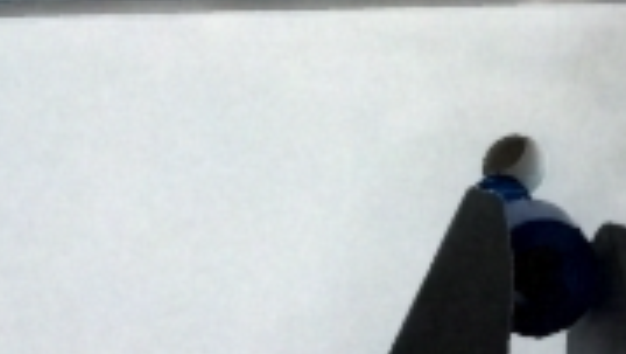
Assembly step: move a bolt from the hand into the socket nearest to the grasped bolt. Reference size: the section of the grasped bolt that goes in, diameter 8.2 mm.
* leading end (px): x=497, y=204
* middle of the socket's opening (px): x=515, y=166
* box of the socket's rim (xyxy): [483, 135, 546, 198]
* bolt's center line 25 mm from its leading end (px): x=533, y=266
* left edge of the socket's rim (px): x=483, y=169
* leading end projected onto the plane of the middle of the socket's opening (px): x=474, y=168
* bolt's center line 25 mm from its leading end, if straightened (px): x=539, y=273
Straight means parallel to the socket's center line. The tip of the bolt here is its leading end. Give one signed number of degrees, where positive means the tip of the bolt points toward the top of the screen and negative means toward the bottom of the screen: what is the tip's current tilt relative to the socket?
-2
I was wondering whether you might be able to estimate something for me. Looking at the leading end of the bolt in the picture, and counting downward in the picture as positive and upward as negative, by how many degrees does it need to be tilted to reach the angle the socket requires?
-2°
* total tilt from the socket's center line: 2°
